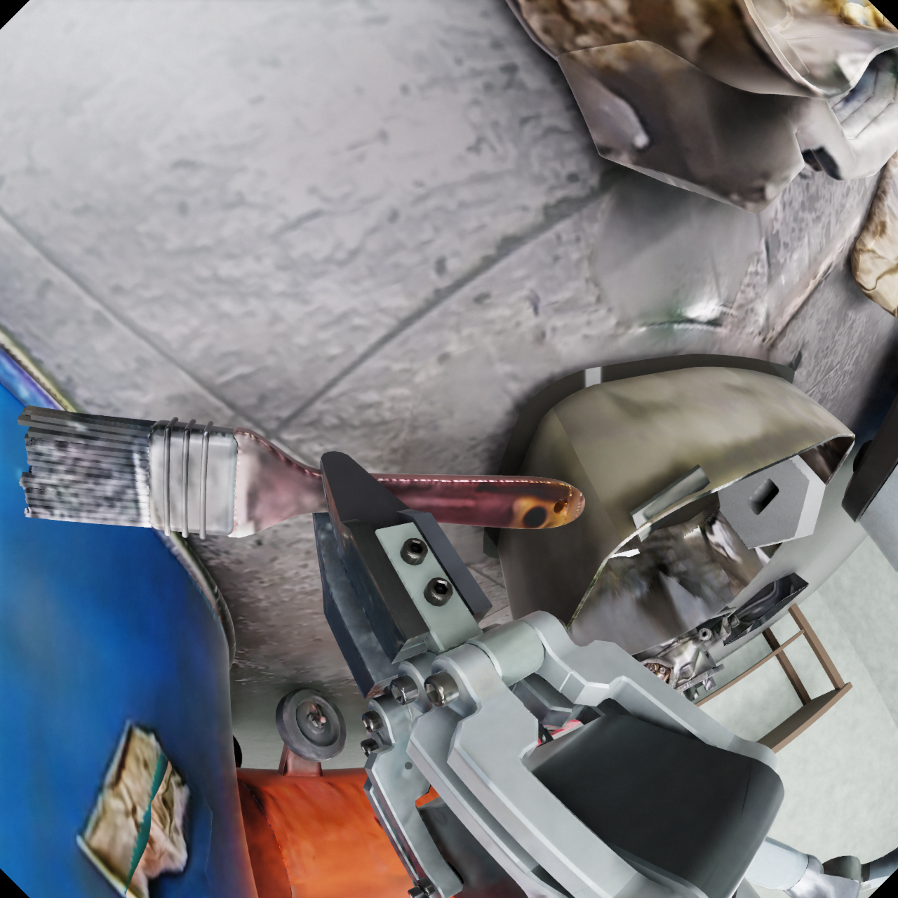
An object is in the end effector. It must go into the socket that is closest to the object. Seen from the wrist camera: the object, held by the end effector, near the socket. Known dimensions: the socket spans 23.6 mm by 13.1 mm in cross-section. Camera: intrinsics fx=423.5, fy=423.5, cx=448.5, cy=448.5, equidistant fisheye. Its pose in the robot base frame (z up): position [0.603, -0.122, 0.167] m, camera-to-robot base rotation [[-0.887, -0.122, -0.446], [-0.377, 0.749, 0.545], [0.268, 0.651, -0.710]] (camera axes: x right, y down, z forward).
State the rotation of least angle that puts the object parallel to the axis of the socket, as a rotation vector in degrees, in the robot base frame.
[0, 1, -1]
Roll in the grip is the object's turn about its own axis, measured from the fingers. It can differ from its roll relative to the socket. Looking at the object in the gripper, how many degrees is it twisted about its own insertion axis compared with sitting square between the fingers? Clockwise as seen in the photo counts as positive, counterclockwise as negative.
-23°
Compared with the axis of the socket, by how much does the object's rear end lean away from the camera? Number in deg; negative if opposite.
0
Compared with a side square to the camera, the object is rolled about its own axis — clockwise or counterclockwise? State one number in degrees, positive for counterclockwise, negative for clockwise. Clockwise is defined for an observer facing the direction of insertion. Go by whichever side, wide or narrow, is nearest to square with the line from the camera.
-23
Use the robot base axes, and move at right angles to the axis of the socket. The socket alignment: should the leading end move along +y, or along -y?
-y
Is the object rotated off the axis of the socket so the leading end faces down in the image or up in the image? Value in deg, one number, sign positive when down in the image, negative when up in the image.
-1
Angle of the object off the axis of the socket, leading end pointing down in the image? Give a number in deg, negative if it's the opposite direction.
-1
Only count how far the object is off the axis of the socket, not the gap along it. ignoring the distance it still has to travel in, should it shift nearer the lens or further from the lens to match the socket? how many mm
nearer the lens, 12.3 mm
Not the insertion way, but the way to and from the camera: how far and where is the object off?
12.3 mm too far from the camera
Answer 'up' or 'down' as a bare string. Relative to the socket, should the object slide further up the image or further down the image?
up
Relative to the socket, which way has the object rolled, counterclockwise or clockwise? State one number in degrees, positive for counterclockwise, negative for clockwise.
23
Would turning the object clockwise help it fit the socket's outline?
Yes.
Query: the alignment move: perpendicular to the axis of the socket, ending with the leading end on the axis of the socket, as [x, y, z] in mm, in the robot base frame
[0.0, -16.1, 2.1]
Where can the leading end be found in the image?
[579, 504]
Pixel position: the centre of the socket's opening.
[762, 496]
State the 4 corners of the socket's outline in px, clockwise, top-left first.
[768, 476], [780, 490], [757, 516], [745, 502]
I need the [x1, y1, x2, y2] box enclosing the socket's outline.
[745, 476, 780, 516]
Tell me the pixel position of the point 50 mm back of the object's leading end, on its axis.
[467, 500]
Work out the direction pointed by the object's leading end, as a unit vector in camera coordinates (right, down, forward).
[0.89, 0.10, 0.45]
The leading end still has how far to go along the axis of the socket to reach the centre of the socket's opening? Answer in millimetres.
163.4 mm
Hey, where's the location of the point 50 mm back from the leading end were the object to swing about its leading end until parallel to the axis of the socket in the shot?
[467, 496]
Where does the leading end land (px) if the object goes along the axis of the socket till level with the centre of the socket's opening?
[745, 511]
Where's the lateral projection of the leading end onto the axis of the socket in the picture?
[605, 478]
